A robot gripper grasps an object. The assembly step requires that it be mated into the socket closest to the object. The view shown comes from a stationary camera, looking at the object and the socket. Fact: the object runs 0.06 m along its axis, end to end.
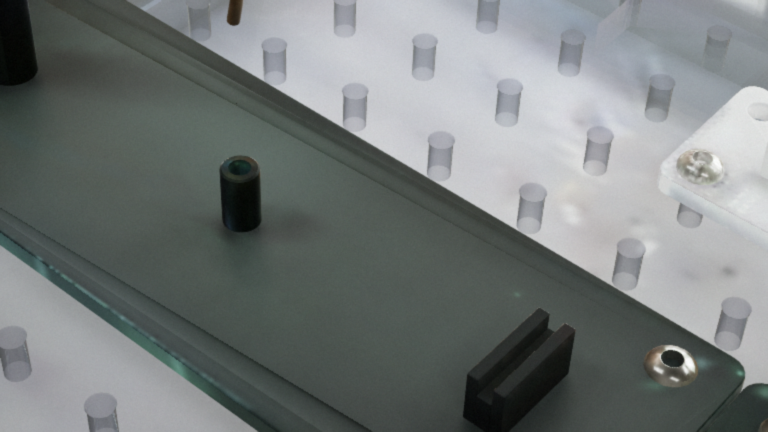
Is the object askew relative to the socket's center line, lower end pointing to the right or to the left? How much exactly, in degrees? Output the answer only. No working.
8° left

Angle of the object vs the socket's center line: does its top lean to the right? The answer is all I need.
Yes

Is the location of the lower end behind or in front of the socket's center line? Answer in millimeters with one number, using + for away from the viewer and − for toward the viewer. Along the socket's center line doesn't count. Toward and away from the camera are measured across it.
1.7

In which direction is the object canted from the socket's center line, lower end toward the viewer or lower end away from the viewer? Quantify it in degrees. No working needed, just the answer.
10° away

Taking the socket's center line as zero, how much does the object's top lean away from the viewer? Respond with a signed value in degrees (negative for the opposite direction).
-10
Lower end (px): (233,21)
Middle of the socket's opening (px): (239,167)
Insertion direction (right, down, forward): [-0.03, 0.72, 0.69]
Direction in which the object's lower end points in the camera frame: [-0.19, 0.59, 0.78]
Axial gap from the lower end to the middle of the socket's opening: 34.4 mm
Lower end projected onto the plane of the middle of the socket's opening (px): (239,161)
